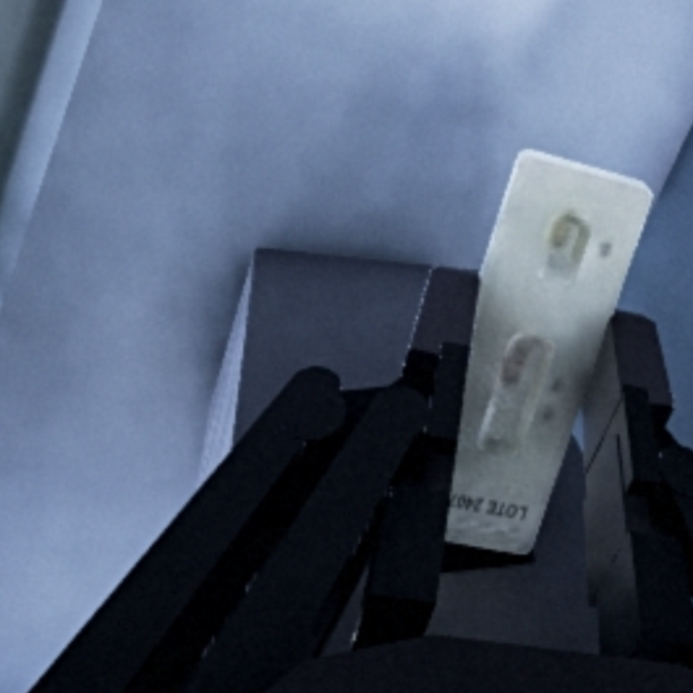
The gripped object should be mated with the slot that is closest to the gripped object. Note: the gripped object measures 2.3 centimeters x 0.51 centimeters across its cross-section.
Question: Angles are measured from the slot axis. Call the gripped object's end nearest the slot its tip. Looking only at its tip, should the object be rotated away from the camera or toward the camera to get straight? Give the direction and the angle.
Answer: Away from the camera, 4°

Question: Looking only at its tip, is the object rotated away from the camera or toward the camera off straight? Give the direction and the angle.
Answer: Toward the camera, 4°

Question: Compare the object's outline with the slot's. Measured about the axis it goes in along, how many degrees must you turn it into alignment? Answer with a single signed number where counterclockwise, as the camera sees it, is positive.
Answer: +17 degrees

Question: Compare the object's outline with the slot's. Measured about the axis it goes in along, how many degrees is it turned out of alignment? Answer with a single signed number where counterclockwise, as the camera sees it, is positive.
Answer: -17 degrees

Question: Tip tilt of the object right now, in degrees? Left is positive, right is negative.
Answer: -2°
